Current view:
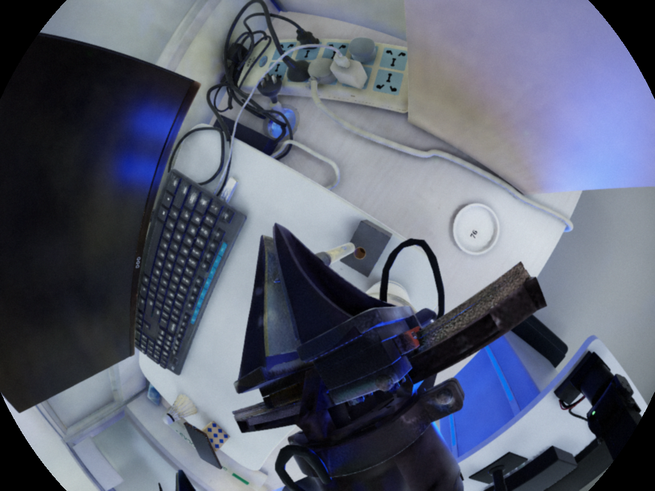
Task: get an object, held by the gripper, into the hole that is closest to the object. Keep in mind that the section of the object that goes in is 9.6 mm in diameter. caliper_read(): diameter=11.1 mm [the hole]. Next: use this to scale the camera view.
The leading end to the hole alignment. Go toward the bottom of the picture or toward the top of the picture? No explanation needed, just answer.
Down
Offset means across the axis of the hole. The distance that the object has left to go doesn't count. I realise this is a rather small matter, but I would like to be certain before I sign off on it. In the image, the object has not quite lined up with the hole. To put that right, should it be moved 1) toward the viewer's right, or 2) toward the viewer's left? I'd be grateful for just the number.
1
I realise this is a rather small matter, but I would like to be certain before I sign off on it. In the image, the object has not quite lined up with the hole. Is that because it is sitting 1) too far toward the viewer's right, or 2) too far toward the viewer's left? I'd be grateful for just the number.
2
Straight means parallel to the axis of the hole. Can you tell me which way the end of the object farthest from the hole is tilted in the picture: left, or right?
Left
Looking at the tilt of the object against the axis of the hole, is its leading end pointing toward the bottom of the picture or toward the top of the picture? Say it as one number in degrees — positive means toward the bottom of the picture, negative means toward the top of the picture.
2
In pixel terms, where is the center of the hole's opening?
(359, 253)
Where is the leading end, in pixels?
(353, 246)
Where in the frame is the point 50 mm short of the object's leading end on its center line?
(336, 253)
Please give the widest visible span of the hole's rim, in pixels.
11 px
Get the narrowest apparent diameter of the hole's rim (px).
11 px
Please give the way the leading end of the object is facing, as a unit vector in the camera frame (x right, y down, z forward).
[0.34, -0.11, 0.93]
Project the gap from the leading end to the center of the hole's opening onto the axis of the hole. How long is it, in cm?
Hard to tell when looking along the axis: probably 0 to 2.4 cm. A side view would settle it.
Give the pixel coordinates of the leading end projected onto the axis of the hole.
(358, 254)
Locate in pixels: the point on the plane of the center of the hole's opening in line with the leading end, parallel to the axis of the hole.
(354, 245)
